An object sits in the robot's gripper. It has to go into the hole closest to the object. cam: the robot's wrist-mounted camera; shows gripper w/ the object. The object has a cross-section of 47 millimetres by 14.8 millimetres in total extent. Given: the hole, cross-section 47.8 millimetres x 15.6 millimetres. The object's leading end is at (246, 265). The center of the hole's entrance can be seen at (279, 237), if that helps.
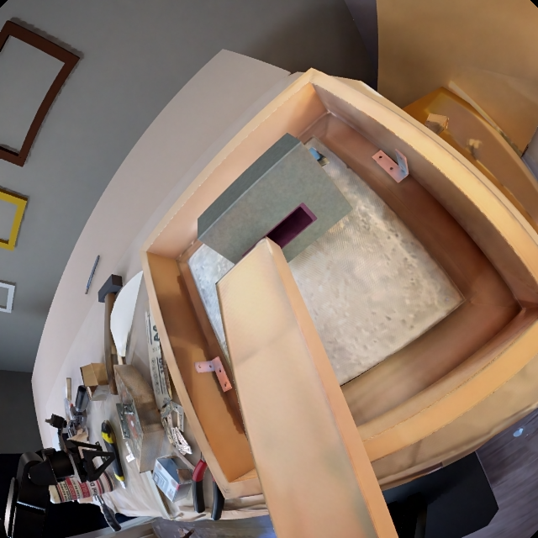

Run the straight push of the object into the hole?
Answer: No. Swing the object's back end 3° to the near side, pivoting on its leading end. Shift the object 26.3 mm right and 4.5 mm to the near side. Then slide it straight in.
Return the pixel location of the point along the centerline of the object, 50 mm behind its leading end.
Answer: (266, 329)
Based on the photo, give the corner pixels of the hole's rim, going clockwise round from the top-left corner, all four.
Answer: (245, 253), (299, 206), (313, 220), (261, 265)
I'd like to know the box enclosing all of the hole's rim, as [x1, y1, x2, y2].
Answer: [245, 206, 313, 265]
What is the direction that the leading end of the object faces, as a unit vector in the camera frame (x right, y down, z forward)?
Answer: [-0.26, -0.67, 0.70]
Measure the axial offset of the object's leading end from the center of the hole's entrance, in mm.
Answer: 10.4 mm
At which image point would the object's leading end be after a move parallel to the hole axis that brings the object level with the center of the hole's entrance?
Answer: (244, 255)
